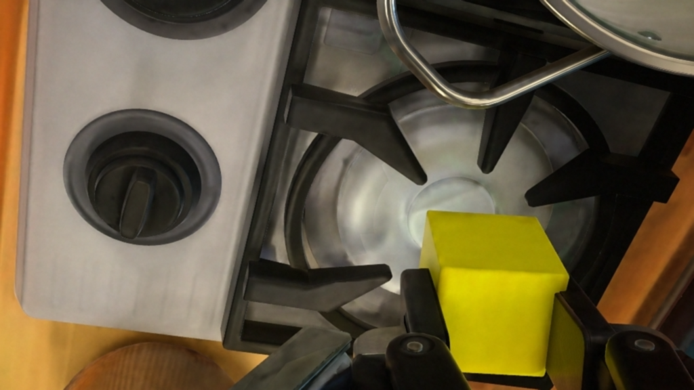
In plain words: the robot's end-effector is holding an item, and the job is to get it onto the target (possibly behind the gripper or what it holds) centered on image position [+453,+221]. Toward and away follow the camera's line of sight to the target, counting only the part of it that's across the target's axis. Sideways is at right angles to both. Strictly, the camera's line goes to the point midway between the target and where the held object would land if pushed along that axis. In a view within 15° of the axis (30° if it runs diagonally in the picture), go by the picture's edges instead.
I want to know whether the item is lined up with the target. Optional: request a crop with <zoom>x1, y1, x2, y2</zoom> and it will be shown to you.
<zoom>220, 0, 600, 380</zoom>
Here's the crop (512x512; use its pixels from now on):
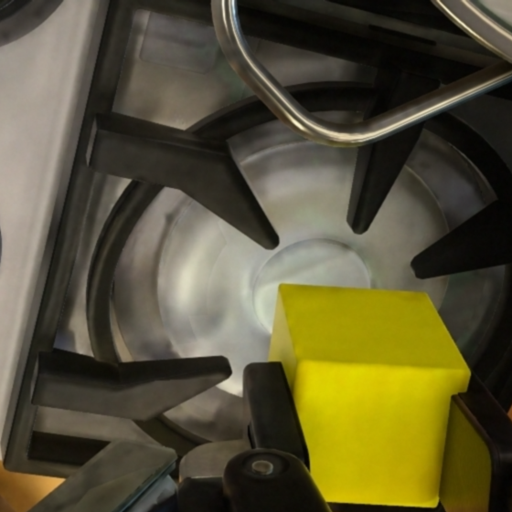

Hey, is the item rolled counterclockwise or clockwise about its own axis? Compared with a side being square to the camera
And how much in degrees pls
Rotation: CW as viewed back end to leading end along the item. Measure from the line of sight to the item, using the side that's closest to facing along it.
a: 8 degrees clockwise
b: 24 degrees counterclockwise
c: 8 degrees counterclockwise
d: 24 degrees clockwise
d

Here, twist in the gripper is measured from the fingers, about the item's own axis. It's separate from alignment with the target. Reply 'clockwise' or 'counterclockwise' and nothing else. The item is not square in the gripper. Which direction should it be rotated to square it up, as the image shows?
counterclockwise

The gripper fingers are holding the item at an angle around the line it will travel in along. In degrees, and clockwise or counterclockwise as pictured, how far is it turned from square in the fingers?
5 degrees, clockwise

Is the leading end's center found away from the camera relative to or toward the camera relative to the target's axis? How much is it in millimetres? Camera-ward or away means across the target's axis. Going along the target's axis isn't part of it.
Toward, 18.6 mm

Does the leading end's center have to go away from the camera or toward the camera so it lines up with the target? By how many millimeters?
Away, 18.6 mm

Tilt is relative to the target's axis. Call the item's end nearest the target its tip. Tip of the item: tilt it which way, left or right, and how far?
4° to the left

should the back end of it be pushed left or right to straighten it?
right

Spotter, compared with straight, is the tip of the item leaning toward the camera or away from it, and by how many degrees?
Away from the camera, 6°

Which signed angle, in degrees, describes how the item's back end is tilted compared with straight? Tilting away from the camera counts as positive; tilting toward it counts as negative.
-6°
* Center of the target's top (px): x=314, y=298
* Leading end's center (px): x=341, y=350
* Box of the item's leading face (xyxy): [260, 281, 427, 414]
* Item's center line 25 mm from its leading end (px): x=366, y=424
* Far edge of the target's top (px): x=335, y=339
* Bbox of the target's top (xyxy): [258, 248, 370, 346]
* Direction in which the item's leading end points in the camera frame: [0.00, -0.43, 0.90]
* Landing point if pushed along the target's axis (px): x=287, y=242
